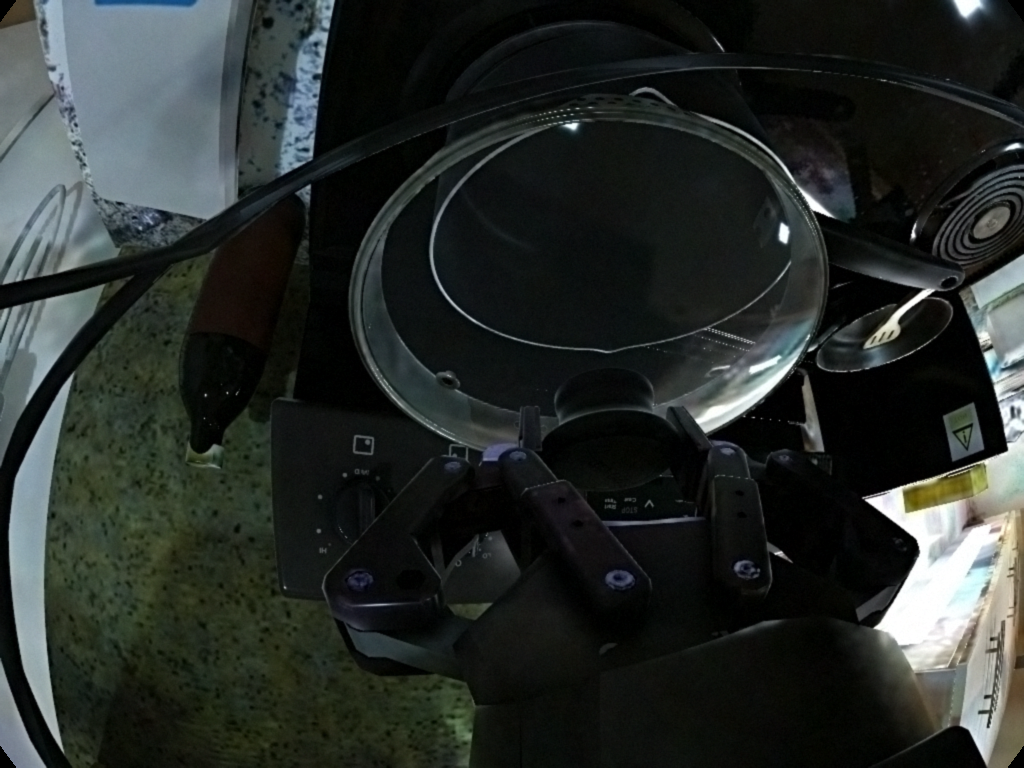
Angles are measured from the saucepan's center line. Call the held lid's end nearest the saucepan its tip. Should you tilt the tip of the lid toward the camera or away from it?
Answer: toward
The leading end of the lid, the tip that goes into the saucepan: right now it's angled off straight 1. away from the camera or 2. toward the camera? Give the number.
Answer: 1
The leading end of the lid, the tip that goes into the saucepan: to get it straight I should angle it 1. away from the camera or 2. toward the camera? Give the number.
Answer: 2
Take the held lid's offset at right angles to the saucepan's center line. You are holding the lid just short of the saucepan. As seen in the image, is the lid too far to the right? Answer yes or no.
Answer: No
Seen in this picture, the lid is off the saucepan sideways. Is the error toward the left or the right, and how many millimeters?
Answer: Toward the left, 19 mm
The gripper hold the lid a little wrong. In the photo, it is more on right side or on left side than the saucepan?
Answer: Left side
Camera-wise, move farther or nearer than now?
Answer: Farther
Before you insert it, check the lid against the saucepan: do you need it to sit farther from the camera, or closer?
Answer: Farther
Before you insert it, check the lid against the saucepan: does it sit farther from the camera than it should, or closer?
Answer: Closer
